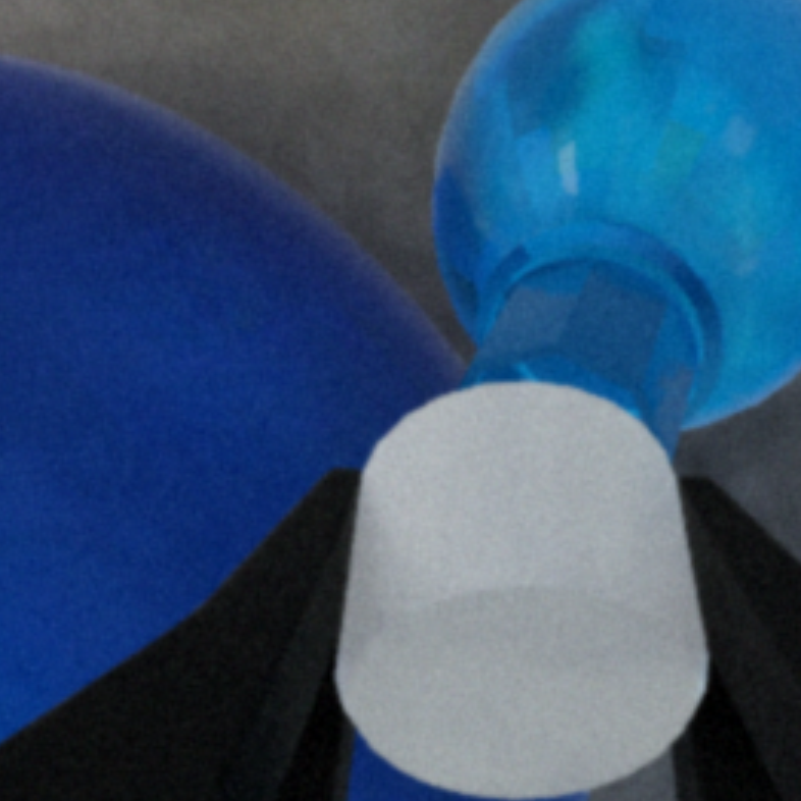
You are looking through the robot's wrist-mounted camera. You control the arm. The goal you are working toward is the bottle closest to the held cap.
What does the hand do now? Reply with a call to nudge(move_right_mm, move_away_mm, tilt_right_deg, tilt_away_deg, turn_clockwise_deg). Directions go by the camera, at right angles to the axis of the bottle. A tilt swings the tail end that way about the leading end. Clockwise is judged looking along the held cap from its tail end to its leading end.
nudge(0.8, 1.6, -17, -1, 0)
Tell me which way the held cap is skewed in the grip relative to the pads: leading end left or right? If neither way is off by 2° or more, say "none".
none
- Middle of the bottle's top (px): (553, 446)
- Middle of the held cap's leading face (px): (517, 509)
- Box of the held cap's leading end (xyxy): [357, 381, 676, 616]
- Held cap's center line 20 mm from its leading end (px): (521, 668)
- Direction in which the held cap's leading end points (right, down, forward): [0.02, -0.48, 0.88]
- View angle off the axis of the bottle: 35°
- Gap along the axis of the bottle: 14.3 mm
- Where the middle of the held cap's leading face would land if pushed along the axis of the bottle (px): (551, 432)
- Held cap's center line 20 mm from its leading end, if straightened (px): (457, 644)
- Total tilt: 17°
